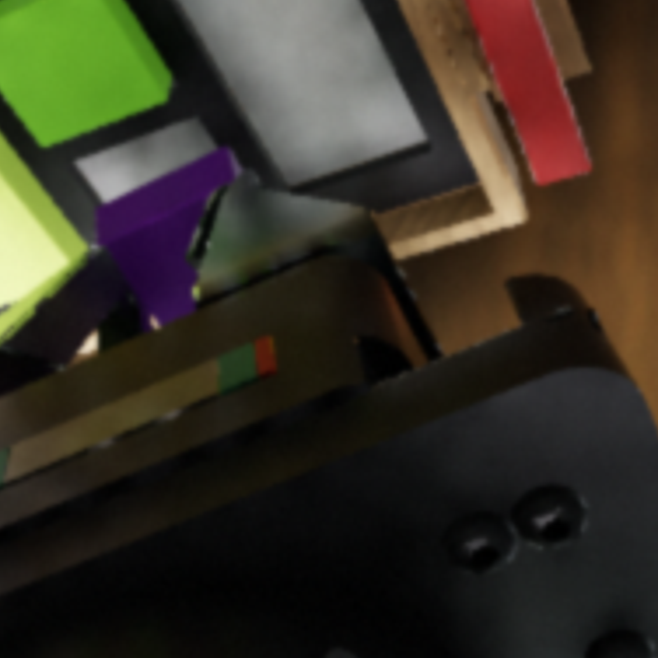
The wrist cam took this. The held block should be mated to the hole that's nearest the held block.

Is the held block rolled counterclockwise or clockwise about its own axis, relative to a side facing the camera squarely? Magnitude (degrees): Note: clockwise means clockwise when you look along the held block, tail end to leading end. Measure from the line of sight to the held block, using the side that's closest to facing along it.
21° counterclockwise
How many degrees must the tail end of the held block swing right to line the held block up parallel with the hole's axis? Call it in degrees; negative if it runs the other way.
-11
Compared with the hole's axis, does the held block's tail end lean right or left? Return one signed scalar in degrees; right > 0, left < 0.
+11
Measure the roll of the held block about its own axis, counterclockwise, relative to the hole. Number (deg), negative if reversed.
0
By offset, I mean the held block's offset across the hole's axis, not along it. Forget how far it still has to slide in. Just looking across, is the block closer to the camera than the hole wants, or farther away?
closer
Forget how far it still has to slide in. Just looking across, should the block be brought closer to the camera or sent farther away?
farther away
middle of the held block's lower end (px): (193, 224)
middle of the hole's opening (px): (166, 194)
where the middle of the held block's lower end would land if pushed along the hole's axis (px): (200, 174)
